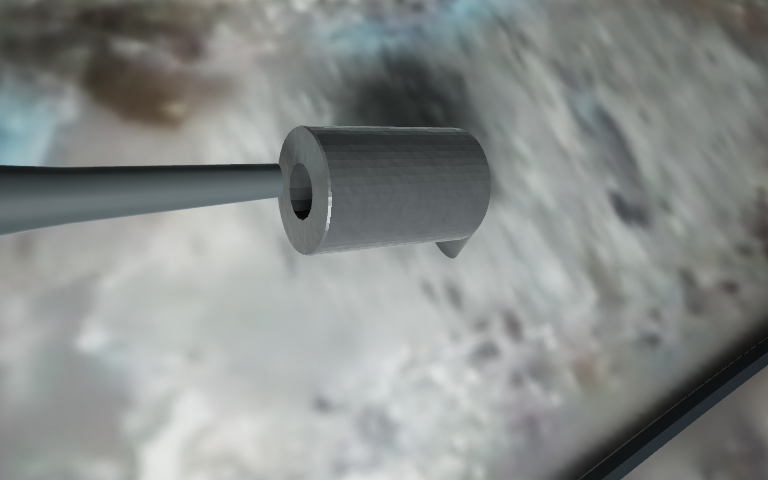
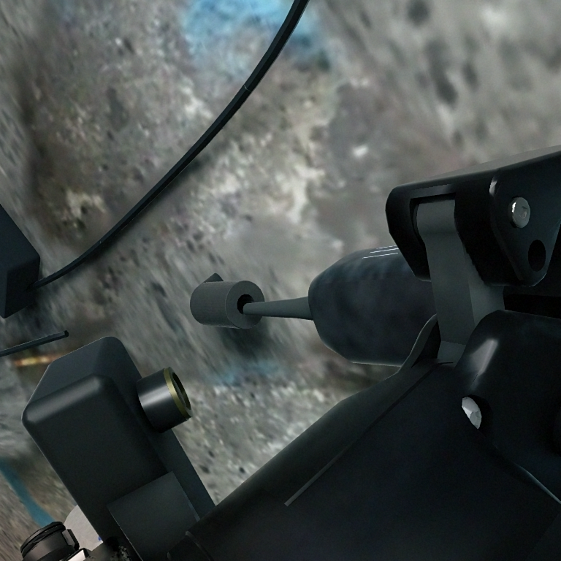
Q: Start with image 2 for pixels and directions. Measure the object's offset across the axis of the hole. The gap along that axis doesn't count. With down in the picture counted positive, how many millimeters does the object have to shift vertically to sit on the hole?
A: -3.0 mm
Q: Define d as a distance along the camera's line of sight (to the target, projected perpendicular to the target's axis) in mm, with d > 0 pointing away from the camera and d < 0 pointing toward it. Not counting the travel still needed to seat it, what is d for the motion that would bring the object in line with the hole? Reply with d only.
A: 3.0
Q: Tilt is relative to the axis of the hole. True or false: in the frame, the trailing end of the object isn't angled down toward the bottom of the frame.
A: True
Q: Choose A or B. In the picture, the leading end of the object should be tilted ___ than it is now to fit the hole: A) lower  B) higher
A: B
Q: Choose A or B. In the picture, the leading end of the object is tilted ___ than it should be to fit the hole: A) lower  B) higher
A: A
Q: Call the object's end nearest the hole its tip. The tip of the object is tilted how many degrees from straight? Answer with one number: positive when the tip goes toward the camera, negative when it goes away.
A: +4.3°
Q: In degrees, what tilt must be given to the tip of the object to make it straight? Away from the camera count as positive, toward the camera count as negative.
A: +4.3°
